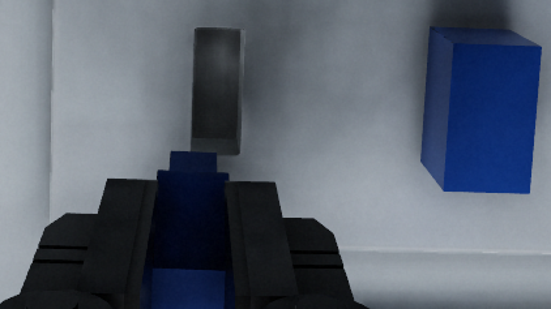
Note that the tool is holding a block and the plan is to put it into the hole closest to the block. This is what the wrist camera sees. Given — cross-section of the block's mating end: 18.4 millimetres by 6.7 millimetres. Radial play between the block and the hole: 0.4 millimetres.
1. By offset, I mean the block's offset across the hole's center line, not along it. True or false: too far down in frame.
True
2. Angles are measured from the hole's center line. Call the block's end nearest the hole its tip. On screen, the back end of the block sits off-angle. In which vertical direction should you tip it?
Up
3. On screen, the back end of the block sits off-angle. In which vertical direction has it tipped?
Down
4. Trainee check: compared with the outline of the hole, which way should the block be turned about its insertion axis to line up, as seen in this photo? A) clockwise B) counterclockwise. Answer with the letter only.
B
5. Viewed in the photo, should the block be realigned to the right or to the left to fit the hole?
Right
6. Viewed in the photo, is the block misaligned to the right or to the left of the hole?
Left
